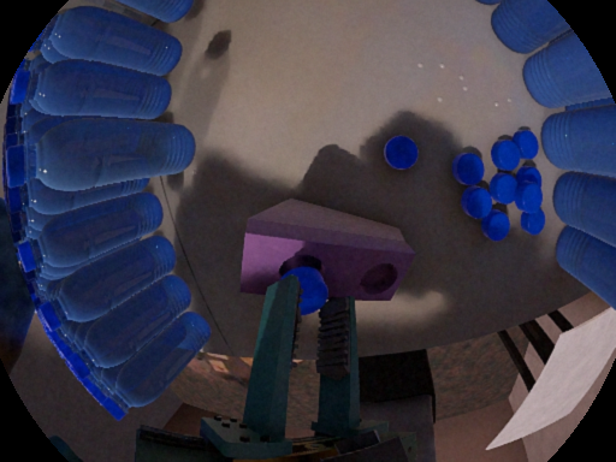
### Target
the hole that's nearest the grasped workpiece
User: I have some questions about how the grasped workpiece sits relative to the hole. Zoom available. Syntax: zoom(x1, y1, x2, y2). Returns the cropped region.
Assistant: zoom(240, 220, 370, 350)
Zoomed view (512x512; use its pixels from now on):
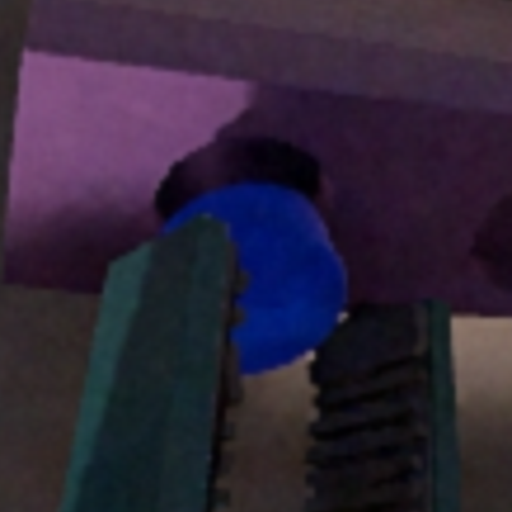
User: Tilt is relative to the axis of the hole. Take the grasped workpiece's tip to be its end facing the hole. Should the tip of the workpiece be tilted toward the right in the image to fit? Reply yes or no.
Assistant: yes
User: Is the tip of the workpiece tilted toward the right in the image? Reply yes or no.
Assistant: no
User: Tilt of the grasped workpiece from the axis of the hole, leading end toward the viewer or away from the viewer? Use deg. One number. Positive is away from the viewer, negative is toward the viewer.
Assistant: 1
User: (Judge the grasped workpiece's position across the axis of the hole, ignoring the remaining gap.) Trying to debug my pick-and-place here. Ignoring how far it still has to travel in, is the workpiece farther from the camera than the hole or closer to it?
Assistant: Farther
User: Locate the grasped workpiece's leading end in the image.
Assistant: (239, 257)
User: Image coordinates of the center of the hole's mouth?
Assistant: (242, 212)
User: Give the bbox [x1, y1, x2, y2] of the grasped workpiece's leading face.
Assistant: [150, 183, 324, 322]
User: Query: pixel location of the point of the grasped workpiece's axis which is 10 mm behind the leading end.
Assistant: (255, 298)
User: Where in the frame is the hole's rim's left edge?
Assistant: (152, 227)
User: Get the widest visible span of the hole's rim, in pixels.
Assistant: 182
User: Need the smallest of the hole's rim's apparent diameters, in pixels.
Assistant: 140
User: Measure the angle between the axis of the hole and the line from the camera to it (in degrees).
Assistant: 40
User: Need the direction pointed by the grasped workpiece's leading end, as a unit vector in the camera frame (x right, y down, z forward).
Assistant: [-0.27, -0.45, 0.85]
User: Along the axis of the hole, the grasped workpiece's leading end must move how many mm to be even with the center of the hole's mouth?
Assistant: 6.2 mm
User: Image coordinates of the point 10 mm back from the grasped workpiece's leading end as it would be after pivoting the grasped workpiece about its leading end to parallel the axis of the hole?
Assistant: (246, 301)
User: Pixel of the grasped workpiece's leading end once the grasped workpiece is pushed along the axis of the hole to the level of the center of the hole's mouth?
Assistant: (234, 232)
